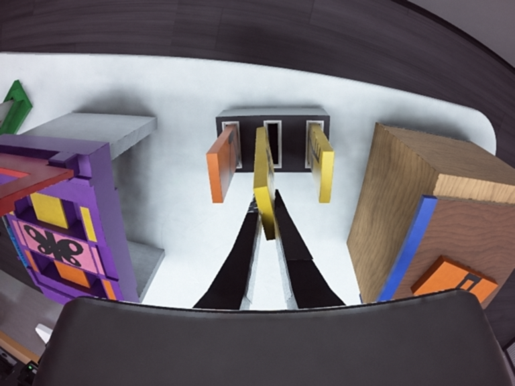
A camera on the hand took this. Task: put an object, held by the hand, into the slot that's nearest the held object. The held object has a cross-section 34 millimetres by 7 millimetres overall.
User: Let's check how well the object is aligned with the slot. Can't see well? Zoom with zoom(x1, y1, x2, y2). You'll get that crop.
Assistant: zoom(190, 70, 330, 210)
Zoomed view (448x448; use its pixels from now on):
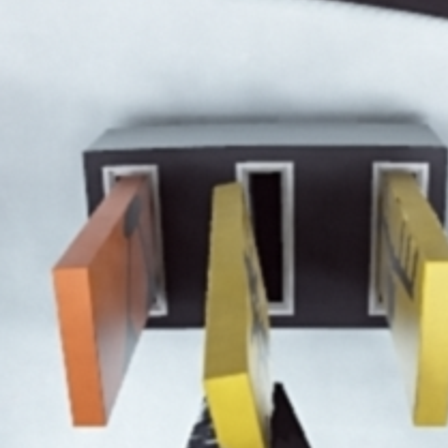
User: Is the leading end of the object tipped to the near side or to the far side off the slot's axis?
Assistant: near side
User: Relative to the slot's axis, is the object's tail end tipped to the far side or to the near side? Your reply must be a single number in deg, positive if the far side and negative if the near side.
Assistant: 3
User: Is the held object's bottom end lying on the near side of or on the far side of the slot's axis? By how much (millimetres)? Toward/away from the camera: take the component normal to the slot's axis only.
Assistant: far side, 0.8 mm
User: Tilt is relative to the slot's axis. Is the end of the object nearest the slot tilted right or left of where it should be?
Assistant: left
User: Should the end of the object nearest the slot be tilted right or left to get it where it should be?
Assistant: right
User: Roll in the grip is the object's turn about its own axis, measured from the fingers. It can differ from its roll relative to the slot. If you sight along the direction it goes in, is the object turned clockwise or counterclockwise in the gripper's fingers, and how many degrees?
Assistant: Counterclockwise, 10 degrees
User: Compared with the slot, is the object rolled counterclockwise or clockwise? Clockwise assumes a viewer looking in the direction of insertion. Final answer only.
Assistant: counterclockwise
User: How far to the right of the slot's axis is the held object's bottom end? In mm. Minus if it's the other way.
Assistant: -6.1
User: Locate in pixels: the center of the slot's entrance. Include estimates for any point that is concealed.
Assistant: (266, 240)
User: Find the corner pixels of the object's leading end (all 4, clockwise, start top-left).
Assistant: (213, 186), (241, 180), (267, 302), (241, 307)
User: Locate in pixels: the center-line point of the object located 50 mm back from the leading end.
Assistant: (243, 340)
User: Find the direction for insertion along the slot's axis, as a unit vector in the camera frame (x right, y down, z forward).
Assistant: [0.08, -0.48, 0.88]
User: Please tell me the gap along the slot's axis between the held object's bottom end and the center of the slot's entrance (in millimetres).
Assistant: 4.5 mm
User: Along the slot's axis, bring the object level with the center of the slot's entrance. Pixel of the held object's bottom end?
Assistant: (242, 240)
